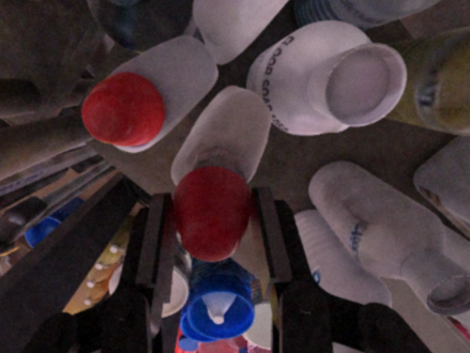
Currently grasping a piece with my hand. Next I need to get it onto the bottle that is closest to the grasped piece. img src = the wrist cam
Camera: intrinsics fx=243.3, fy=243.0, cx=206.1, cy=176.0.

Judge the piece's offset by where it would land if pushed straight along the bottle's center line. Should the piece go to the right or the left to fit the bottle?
It should go to the right.

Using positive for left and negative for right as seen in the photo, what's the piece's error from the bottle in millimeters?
+2 mm

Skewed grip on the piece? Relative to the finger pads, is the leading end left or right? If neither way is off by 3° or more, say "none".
none

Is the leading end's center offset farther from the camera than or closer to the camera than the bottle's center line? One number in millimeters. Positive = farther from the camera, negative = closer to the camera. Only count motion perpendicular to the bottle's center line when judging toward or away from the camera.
5

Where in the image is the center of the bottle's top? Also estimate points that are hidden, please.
(217, 179)

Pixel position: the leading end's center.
(212, 202)

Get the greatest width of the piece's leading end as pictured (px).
78

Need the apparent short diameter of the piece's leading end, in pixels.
69

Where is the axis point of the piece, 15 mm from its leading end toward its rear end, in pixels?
(211, 220)

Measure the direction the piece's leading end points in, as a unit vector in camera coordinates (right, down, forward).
[0.05, -0.37, 0.93]

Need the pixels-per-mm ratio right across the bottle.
2.0

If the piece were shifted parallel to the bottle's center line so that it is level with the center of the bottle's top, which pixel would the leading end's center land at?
(213, 188)

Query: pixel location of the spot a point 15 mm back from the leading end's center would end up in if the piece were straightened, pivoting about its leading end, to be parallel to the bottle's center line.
(211, 220)
